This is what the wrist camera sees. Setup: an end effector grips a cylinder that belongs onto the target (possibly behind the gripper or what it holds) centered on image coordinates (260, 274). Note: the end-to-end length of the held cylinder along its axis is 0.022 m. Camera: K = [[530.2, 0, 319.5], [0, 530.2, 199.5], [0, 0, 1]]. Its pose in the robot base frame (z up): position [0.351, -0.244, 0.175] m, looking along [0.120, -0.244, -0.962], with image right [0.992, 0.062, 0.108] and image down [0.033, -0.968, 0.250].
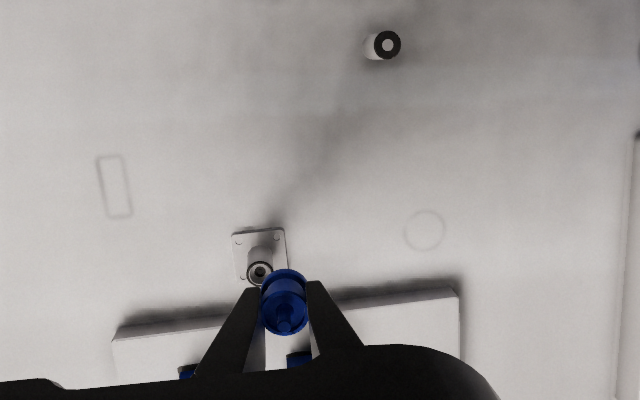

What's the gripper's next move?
Swing the cylinder's tail end 3 degrees to the right, pivoting on its leading end. Shift the cylinder 0.72 cm to the left and 0.30 cm nearer to the camera. Then guide it straight on.

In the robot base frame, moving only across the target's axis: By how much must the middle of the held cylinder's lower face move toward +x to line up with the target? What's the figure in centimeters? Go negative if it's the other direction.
-0.75

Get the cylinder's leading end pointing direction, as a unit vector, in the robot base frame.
[0.06, 0.00, -1.00]

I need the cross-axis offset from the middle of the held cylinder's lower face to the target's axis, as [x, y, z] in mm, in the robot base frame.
[-7.5, 2.3, 0.0]

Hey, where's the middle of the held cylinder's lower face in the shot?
[285, 290]

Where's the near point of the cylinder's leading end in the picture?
[284, 267]

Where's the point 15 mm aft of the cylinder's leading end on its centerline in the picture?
[284, 314]

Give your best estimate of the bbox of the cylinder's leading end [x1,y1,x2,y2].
[260, 267, 309, 313]

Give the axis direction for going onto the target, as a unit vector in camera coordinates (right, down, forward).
[-0.11, -0.25, 0.96]

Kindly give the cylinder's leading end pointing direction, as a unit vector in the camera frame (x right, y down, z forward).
[-0.05, -0.25, 0.97]

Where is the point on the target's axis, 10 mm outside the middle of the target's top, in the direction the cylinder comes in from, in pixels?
[260, 288]

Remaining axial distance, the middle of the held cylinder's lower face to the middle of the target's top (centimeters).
0.65 cm

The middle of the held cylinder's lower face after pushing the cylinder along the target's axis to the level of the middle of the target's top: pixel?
[284, 282]

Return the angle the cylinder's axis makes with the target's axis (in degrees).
3
